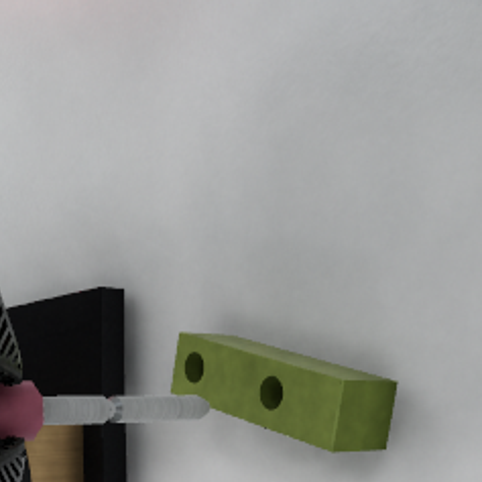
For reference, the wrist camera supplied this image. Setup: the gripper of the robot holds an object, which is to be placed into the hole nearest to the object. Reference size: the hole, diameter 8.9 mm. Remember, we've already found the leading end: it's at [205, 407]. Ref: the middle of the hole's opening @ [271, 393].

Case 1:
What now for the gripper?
Swing the object's tail end 9° farther from the camera, pivoting on its leading end. Move the object 4 mm up in the image and 2 mm closer to the camera. Then push it straight in.
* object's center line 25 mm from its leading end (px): [131, 409]
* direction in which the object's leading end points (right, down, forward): [0.53, 0.01, 0.85]
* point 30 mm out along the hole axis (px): [178, 391]
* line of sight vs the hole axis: 47°
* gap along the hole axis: 20 mm
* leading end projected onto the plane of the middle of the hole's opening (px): [267, 407]
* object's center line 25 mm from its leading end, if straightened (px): [121, 407]
